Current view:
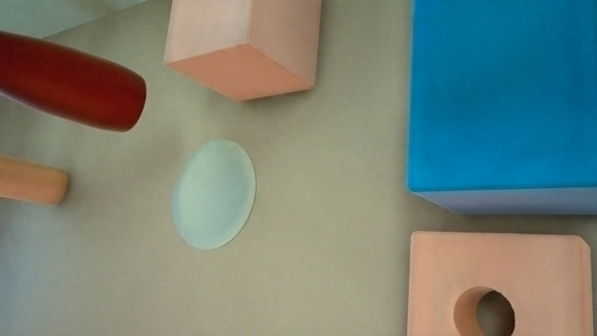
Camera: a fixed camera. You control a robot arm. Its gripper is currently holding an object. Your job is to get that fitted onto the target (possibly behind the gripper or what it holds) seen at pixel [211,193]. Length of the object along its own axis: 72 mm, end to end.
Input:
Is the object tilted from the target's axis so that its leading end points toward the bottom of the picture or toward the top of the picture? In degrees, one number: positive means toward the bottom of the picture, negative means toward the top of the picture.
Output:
-3

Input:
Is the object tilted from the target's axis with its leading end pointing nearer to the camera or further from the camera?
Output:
Nearer

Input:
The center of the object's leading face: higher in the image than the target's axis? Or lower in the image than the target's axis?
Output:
Higher

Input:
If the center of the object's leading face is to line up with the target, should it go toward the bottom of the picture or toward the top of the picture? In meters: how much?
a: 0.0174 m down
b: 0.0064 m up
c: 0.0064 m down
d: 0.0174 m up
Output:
a

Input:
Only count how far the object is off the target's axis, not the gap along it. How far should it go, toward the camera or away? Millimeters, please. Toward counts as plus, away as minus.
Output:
+16.1 mm

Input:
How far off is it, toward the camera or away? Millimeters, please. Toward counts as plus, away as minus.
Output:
-16.1 mm
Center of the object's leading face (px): [132, 104]
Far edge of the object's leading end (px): [119, 101]
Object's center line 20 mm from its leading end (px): [60, 80]
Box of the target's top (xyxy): [172, 139, 254, 249]
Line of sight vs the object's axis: 66 degrees
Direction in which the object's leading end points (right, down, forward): [0.69, 0.21, 0.69]
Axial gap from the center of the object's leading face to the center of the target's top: 0.0250 m
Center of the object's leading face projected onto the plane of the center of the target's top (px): [195, 129]
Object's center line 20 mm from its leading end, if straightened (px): [66, 78]
